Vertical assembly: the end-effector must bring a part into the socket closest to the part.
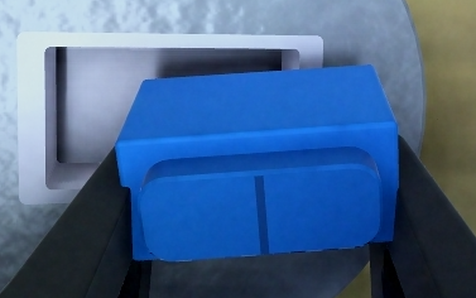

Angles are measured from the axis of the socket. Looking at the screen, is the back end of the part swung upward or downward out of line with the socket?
downward
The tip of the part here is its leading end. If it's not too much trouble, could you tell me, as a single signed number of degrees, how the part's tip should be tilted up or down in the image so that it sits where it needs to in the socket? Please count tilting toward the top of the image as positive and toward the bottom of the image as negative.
-12°
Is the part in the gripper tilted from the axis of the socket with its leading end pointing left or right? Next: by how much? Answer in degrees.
Right, 9°
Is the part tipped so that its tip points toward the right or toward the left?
Its tip points toward the right.
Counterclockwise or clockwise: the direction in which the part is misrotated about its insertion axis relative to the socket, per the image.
counterclockwise
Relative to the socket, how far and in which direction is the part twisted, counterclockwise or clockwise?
It's twisted 7° counterclockwise.
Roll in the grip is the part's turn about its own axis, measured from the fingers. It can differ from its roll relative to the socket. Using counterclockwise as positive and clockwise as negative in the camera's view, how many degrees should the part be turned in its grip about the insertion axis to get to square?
-5°
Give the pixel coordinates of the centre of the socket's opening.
(176,117)
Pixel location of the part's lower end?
(262,124)
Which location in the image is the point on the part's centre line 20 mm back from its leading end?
(262,197)
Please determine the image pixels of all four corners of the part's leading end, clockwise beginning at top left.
(141,79), (374,63), (376,165), (154,182)
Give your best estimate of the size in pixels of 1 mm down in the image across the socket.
6.6
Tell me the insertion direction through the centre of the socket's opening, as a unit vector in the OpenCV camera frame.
[-0.23, -0.13, 0.96]
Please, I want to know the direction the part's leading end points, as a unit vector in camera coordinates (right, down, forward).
[-0.07, -0.33, 0.94]
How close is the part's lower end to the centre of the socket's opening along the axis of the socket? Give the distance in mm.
Can't tell exactly from nearly end-on: about 7 to 19 mm. A look from the side would settle it.
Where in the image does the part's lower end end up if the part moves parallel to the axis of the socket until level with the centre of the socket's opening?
(252,109)
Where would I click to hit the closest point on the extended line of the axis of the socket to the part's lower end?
(179,132)
